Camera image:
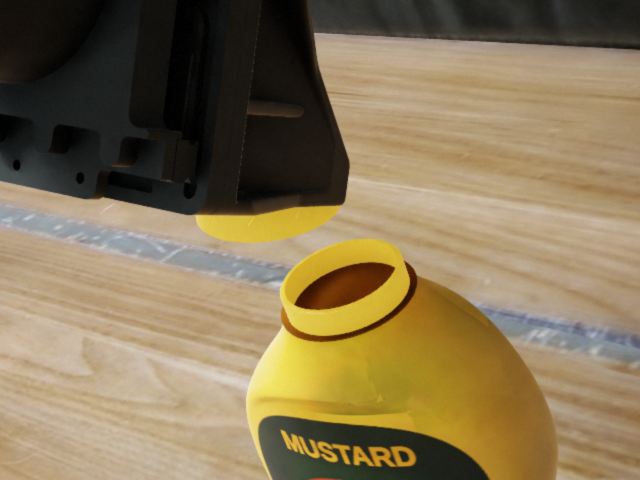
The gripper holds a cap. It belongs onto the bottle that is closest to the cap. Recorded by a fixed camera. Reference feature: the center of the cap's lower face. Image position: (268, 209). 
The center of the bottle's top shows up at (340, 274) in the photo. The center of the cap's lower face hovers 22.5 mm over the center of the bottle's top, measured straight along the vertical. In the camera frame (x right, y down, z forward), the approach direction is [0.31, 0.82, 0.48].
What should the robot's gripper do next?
Swing the cap's back end 11.4° left, pivoting on its leading end. Move the cap 12 mm right and 9 mm to the near side. Then push it straight on.
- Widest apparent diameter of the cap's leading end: 146 px
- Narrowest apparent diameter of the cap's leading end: 62 px
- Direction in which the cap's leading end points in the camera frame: [0.12, 0.89, 0.45]
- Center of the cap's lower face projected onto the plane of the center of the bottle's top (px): (294, 274)
